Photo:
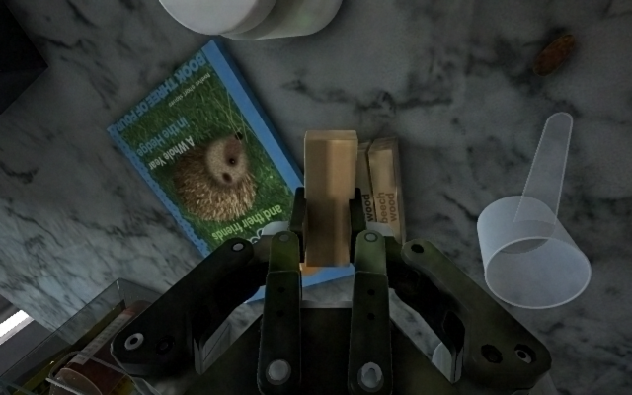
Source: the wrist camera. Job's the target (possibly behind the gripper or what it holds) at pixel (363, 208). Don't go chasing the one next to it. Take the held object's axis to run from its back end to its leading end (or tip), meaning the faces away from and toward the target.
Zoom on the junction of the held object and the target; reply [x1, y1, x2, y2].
[230, 30, 520, 320]
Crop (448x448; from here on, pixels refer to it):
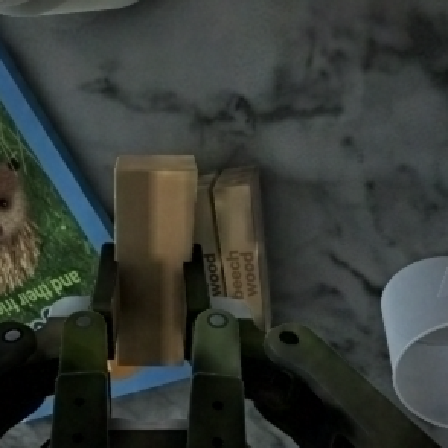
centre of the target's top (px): (205, 276)
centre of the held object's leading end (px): (152, 257)
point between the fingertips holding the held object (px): (151, 265)
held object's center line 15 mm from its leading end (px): (152, 278)
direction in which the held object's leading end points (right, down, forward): [0.04, -0.47, 0.88]
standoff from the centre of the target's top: 25.9 mm
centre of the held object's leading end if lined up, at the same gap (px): (193, 309)
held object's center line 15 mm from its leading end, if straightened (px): (141, 277)

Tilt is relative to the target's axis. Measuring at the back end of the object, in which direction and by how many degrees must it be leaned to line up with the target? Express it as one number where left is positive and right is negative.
+14°

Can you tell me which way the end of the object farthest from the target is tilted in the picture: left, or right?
Right

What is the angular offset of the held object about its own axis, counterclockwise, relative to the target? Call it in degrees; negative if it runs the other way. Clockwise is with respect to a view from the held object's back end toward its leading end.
-13

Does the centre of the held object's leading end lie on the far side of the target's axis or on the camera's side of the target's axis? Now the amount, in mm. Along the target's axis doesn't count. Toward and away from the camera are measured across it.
camera's side, 13.5 mm

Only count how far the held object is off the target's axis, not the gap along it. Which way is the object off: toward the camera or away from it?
Toward the camera, 13.5 mm.

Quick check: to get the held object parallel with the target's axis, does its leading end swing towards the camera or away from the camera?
towards
